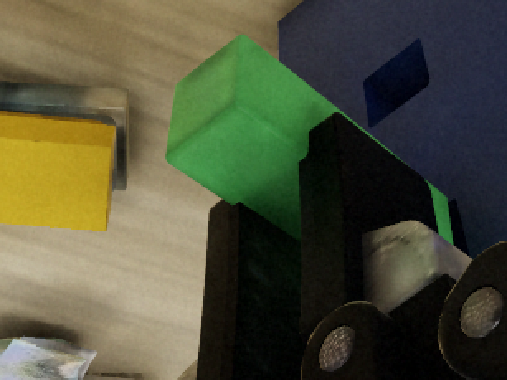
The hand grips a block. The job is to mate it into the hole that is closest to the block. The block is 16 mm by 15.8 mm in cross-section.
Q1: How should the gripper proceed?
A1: Roll the block 5° counterclockwise, as seen from its tail end. Then push it straight in.
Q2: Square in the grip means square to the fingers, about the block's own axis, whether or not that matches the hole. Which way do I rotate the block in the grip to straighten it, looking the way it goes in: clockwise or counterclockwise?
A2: counterclockwise
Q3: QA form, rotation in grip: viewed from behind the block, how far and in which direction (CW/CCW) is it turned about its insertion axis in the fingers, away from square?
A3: 5° CW
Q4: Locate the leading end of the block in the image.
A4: (418, 253)
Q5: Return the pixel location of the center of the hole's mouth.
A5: (425, 257)
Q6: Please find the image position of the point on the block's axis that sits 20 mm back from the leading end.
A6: (337, 194)
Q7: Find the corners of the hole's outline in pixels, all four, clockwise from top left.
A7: (384, 246), (456, 196), (473, 270), (393, 321)
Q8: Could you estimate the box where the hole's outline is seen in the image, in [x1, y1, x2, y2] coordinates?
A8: [384, 196, 473, 321]
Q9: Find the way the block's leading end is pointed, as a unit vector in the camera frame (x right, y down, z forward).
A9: [0.67, 0.57, 0.47]
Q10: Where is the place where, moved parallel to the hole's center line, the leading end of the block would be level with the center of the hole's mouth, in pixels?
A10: (426, 259)
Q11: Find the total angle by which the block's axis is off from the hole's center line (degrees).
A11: 0
